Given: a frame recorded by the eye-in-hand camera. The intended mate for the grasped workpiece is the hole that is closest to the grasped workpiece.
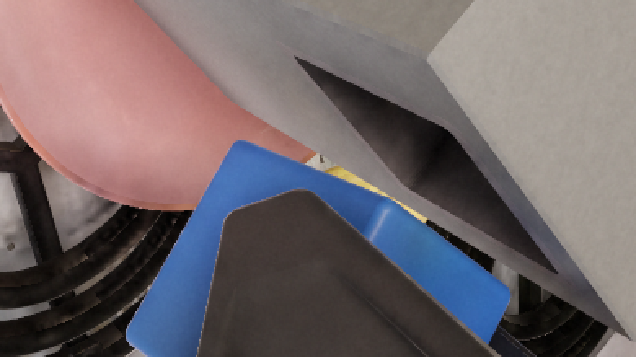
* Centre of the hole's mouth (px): (423, 163)
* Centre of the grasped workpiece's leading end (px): (374, 212)
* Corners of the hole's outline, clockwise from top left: (290, 53), (449, 130), (561, 277), (404, 186)
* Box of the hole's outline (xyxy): [290, 53, 561, 277]
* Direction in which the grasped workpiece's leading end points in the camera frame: [0.48, -0.85, 0.19]
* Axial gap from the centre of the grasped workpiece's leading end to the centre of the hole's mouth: 9 mm
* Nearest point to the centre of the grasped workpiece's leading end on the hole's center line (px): (378, 218)
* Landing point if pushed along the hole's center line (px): (420, 156)
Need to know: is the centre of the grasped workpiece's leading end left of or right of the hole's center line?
Left
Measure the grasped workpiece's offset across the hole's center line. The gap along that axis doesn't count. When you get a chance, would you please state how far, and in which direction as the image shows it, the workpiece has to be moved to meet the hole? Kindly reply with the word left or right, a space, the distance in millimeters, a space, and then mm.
right 1 mm
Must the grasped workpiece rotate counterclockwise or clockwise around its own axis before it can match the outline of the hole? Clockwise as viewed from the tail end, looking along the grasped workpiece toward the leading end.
Counterclockwise
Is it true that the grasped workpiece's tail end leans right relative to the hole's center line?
Yes
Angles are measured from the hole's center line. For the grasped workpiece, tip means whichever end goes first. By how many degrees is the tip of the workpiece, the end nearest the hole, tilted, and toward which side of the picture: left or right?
11° to the left
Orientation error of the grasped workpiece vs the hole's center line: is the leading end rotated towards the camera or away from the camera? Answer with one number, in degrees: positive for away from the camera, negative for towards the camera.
-1
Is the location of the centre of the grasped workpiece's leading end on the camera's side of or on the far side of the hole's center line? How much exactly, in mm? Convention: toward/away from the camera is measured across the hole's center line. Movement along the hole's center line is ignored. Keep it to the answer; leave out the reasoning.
Camera's side, 2 mm
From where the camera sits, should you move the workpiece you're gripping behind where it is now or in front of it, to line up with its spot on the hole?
Behind
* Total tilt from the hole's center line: 11°
